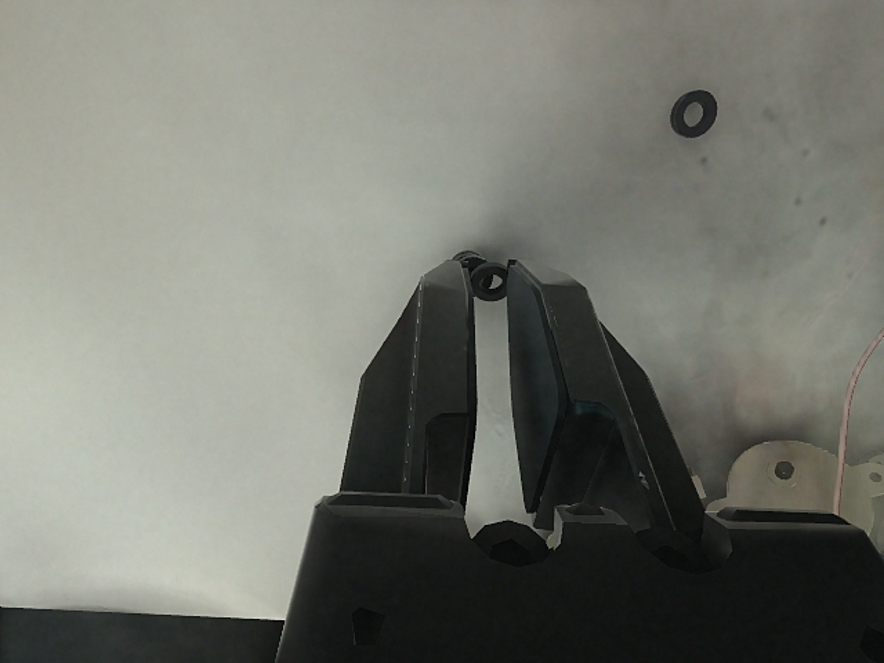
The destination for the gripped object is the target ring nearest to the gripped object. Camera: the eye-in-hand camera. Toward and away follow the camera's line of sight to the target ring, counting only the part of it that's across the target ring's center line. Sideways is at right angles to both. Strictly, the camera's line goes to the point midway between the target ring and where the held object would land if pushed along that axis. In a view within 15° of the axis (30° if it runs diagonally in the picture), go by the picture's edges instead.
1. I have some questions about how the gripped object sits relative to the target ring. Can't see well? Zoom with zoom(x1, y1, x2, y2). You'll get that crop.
zoom(430, 210, 570, 350)
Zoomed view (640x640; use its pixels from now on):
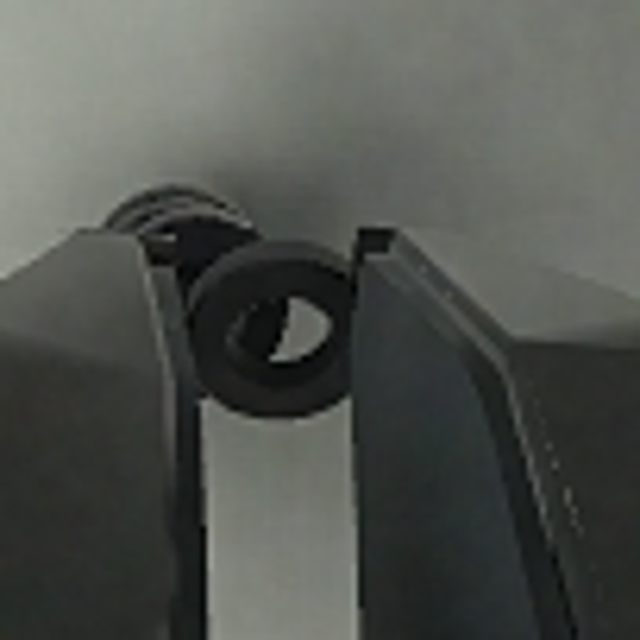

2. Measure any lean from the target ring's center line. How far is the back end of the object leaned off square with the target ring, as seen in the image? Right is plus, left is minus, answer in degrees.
-10.9°

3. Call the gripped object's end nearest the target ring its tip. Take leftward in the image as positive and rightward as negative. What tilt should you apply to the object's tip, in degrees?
10.9°
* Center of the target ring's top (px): x=196, y=311
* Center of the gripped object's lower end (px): x=279, y=319
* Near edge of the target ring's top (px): x=159, y=225
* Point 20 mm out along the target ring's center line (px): x=247, y=453
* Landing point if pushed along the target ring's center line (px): x=271, y=300
